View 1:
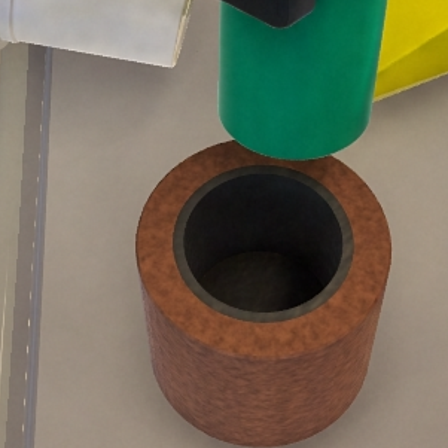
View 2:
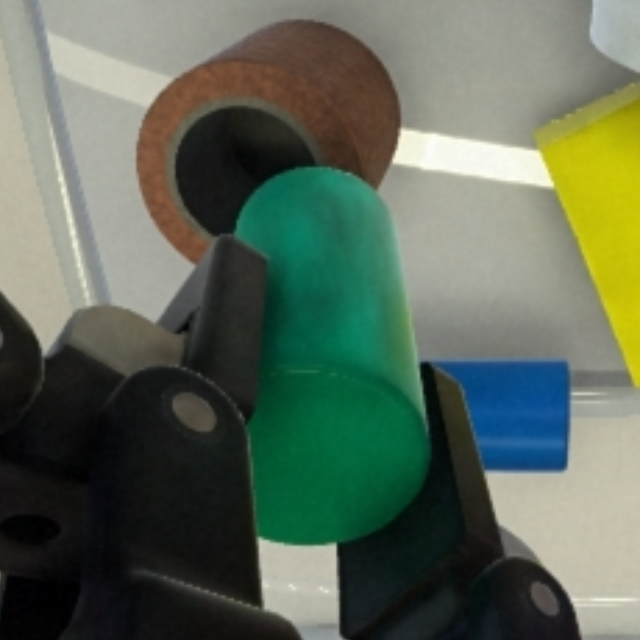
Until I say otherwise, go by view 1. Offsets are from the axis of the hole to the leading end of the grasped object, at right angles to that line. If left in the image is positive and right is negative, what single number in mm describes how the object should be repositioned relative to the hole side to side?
+5 mm

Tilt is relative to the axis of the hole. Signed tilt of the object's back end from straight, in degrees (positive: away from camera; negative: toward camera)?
+14.1°

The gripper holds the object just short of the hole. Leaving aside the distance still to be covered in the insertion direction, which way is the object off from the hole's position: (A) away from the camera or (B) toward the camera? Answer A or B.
A

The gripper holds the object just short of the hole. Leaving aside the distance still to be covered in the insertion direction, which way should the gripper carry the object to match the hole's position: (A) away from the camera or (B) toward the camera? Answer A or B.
B
